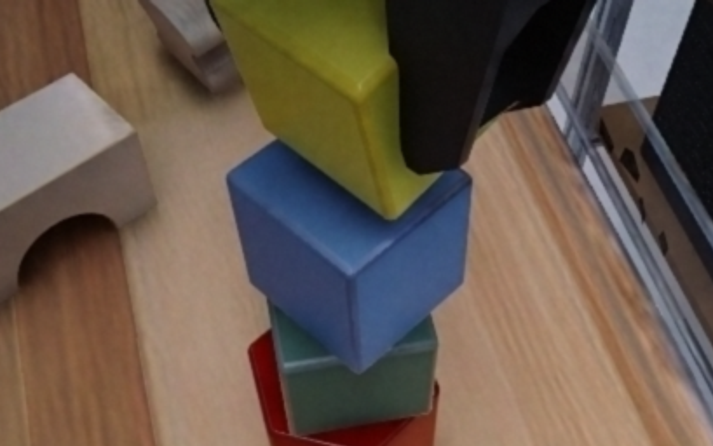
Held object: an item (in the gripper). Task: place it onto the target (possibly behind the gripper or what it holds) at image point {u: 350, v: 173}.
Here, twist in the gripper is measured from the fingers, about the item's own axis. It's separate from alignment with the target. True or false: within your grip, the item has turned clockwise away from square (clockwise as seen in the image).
True
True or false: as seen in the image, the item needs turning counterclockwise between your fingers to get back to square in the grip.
True
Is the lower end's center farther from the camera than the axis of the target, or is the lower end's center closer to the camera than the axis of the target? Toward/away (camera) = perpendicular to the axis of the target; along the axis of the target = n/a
Farther
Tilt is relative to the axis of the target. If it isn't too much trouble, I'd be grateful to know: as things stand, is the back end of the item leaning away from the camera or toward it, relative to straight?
Toward
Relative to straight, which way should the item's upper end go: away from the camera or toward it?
Its upper end should go away from the camera.
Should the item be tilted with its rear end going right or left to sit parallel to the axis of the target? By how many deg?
Right, 10 degrees
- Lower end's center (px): [389, 116]
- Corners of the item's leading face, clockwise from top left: [261, 130], [386, 16], [519, 101], [392, 227]
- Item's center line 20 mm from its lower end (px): [369, 24]
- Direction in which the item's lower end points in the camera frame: [0.10, 0.41, 0.91]
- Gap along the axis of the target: 7.6 mm
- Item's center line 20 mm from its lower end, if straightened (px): [393, 11]
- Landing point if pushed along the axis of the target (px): [388, 149]
